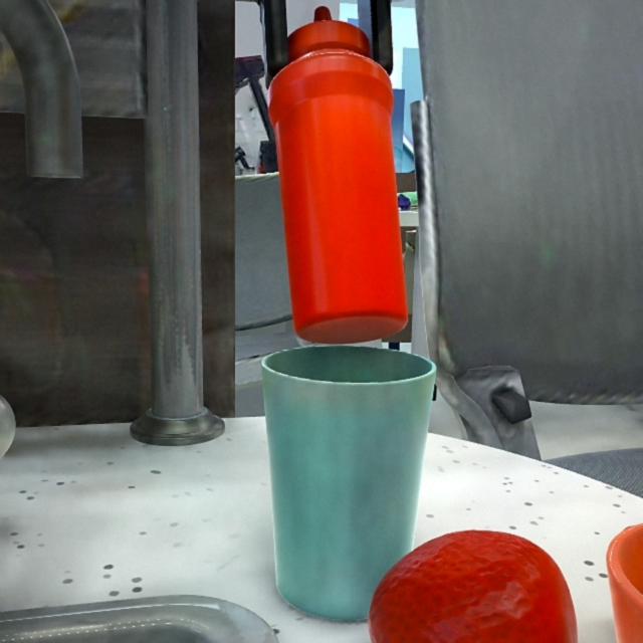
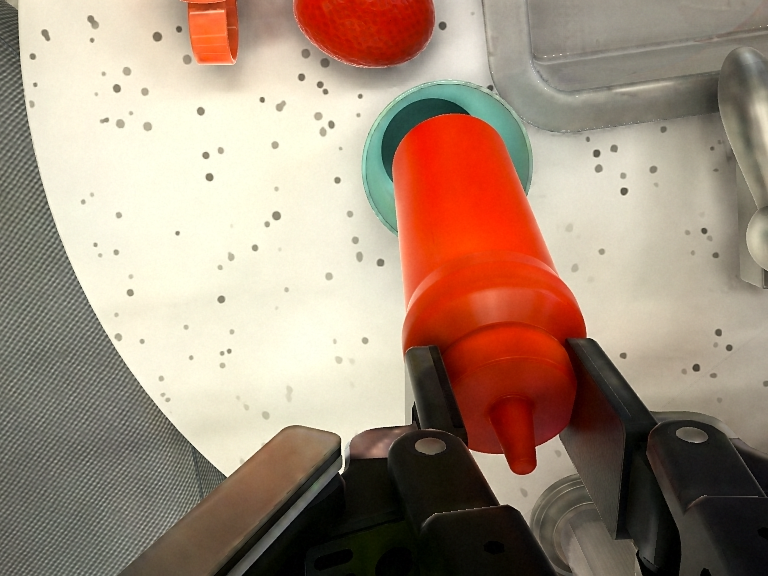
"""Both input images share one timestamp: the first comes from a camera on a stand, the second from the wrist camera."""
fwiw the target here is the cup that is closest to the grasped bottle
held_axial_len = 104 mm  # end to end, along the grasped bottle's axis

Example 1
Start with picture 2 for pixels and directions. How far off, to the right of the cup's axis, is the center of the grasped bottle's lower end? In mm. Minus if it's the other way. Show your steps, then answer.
Leading end at (449, 163), cup at (447, 168)
Gap along the axis ≈ 9.1 mm
Pushed straight in, it lands at (446, 160)
Its miss has a component of 1.0 px left
Scale that way ≈ 3.57 px/mm
Offset = 1.0 / 3.57 = 0.3 mm
Answer: -0.3
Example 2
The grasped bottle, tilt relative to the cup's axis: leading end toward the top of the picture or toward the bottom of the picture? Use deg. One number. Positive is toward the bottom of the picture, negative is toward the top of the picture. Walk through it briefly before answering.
Leading end at (449, 163)
50 mm back along its center line: (477, 278)
If it were straight, that would be at (469, 184)
The difference has a component of 97.6 px toward the bottom of the picture
At about 4.51 px/mm, that's 97.6 / 4.51 = 21.6 mm
Its back end leans asin(21.6 / 50) = 26° that way, so its leading end points toward the top of the picture
Answer: -26
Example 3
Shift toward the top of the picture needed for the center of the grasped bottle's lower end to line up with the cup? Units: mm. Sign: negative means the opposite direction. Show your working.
Leading end at (449, 163), cup at (447, 168)
Gap along the axis ≈ 9.1 mm
Pushed straight in, it lands at (446, 160)
Its miss has a component of 7.7 px toward the top of the picture
Scale that way ≈ 3.59 px/mm
Offset = 7.7 / 3.59 = 2.1 mm
Answer: -2.1
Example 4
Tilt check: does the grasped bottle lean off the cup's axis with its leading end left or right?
Left
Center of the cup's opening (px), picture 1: (348, 362)
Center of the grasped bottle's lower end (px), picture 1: (351, 331)
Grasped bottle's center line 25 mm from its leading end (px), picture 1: (343, 245)
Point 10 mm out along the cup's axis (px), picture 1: (349, 326)
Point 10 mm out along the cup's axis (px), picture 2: (450, 171)
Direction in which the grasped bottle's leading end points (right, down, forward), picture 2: [-0.07, -0.63, 0.78]
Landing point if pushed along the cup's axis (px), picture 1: (350, 363)
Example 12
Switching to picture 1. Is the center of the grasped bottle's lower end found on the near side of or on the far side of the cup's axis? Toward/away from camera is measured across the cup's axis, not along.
Near side
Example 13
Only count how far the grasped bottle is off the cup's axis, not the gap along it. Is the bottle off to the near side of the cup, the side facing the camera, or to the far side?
near
